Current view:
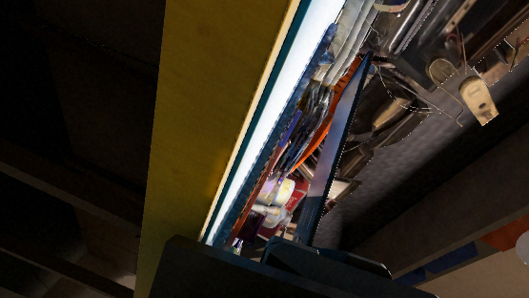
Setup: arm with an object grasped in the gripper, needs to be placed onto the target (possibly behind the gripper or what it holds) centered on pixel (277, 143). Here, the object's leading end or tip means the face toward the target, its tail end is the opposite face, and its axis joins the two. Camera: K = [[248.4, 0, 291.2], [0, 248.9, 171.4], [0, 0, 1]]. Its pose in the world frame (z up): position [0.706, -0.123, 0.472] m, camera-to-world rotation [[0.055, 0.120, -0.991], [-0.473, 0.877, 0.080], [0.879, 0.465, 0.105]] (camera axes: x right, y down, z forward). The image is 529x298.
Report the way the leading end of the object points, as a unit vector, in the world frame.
[-0.06, 0.15, -0.99]
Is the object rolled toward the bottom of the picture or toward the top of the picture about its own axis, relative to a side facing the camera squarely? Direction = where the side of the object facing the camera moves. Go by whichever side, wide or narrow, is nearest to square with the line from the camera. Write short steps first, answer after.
Across its leading end, its midline runs from (286, 272) to (352, 73)
Square to the camera, that would run from (286, 265) to (358, 65)
So it's rolled about 10° toward the top of the picture
Answer: up
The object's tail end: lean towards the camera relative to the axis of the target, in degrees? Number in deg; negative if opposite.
4
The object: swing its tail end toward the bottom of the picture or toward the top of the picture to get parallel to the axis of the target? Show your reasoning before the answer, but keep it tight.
Leading end at (321, 167)
10 mm back along its center line: (333, 172)
If it were straight, that would be at (332, 173)
The difference has a component of 2.0 px toward the top of the picture
At about 1.3 px/mm, that's 2.0 / 1.3 = 1.5 mm
Its tail end leans asin(1.5 / 10) = 9° that way, so its leading end points toward the bottom of the picture
Answer: down
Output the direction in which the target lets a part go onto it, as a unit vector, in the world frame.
[0.00, 0.00, -1.00]
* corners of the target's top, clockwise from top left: (342, 20), (215, 261), (228, 235), (312, 76)
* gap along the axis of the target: 38.4 mm
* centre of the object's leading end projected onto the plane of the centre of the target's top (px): (277, 144)
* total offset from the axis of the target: 0.3 mm
